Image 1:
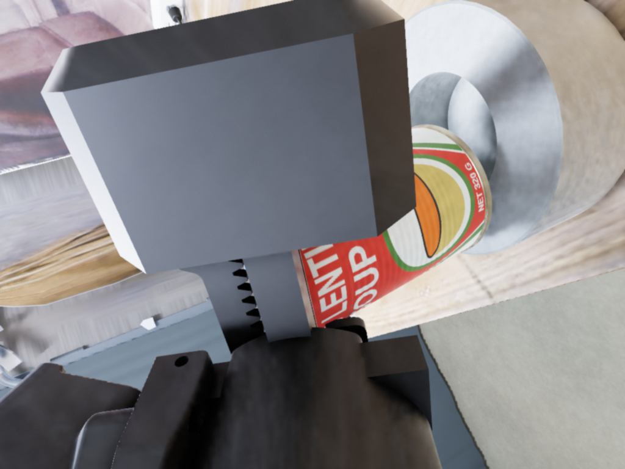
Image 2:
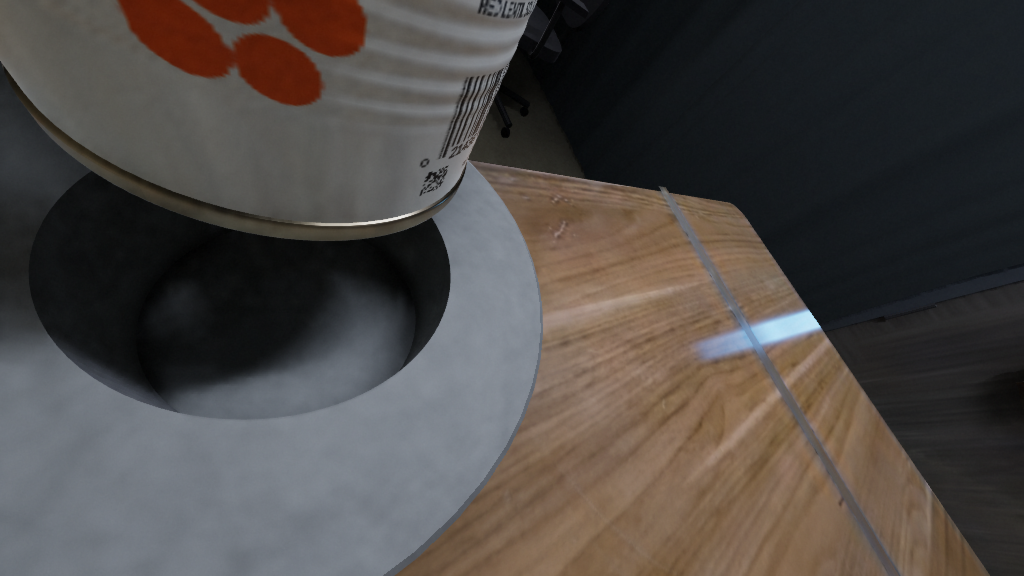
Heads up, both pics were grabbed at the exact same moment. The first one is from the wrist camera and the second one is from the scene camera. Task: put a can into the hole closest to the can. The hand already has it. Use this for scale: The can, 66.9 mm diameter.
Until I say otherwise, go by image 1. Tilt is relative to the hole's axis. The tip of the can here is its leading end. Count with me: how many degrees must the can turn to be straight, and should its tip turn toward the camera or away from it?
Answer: 2 degrees, toward the camera.

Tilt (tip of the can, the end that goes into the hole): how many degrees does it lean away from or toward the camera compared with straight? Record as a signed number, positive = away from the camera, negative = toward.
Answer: 2°

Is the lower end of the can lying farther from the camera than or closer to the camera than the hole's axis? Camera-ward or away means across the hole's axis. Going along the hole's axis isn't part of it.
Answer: closer

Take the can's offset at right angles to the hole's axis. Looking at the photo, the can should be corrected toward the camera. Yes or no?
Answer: No
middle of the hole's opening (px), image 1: (442, 140)
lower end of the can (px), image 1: (435, 190)
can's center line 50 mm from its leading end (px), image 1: (356, 227)
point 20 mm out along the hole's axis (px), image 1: (412, 149)
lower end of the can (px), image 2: (306, 110)
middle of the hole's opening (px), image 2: (300, 250)
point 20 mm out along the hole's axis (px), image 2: (297, 187)
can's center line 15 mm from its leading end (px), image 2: (303, 27)
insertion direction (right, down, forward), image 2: [-0.50, 0.44, 0.75]
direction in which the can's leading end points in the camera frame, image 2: [-0.46, 0.50, 0.73]
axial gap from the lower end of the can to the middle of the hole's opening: 17.0 mm
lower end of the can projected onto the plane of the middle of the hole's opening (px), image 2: (307, 170)
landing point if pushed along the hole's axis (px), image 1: (459, 181)

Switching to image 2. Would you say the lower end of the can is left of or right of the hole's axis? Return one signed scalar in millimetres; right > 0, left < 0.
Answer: 1.7

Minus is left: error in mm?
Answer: 1.7 mm
